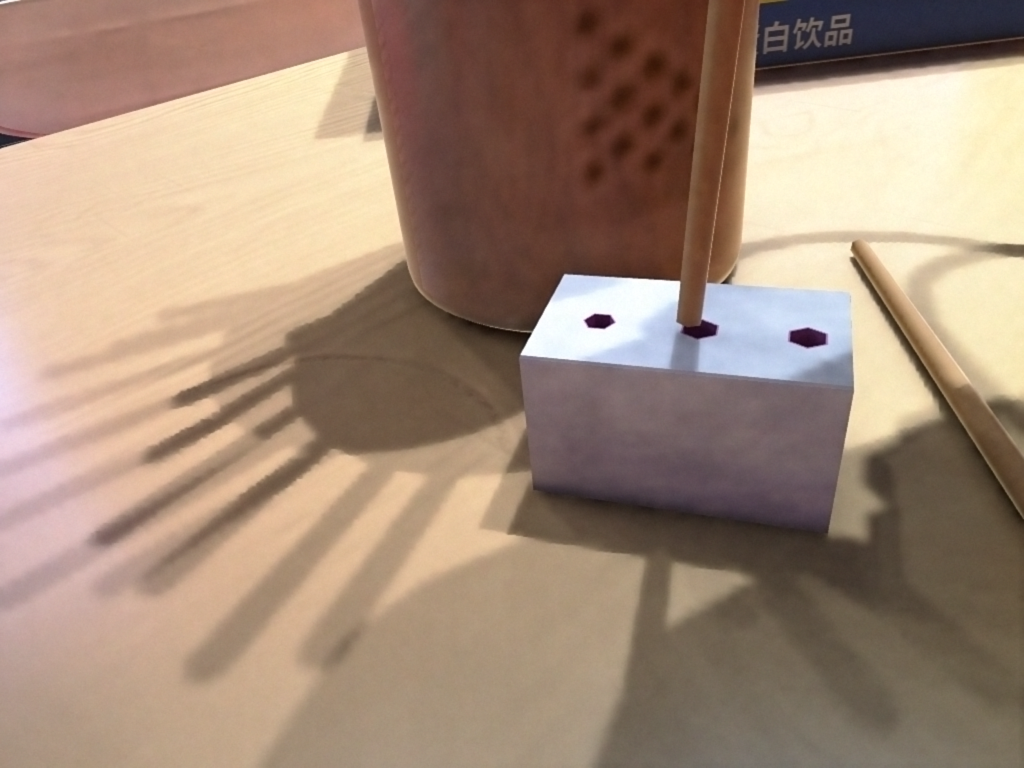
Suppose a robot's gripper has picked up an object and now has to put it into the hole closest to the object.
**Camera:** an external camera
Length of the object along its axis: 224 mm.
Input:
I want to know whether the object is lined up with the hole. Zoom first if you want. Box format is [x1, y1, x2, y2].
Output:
[610, 200, 780, 370]
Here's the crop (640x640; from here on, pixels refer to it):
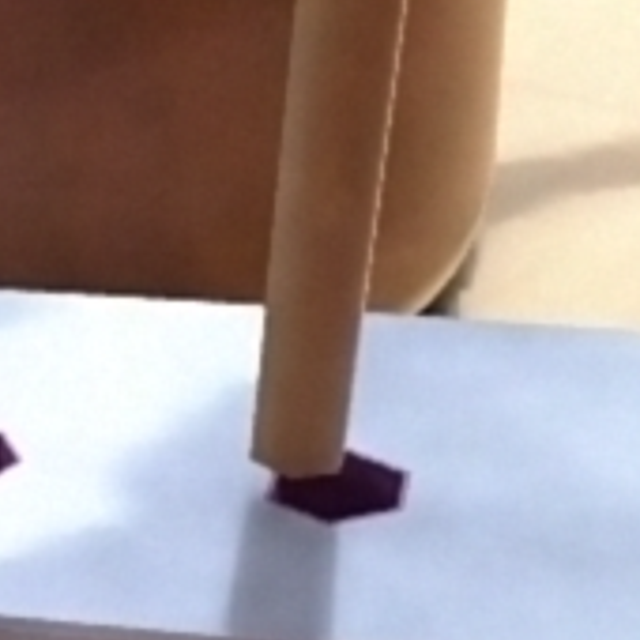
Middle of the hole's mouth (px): [337, 486]
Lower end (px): [297, 454]
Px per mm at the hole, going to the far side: 11.0
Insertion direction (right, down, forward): [0.10, 0.82, 0.57]
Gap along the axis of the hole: 2.2 mm
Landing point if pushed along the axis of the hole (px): [296, 494]

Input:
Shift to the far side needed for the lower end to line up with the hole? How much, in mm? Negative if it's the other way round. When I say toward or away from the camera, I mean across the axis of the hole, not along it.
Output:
+0.9

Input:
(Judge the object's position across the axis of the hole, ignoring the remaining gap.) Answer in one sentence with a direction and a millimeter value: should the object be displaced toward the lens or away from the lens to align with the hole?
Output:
It should be displaced 0.9 mm away from the lens.

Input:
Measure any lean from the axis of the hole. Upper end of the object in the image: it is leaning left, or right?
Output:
right
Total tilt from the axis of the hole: 4 deg
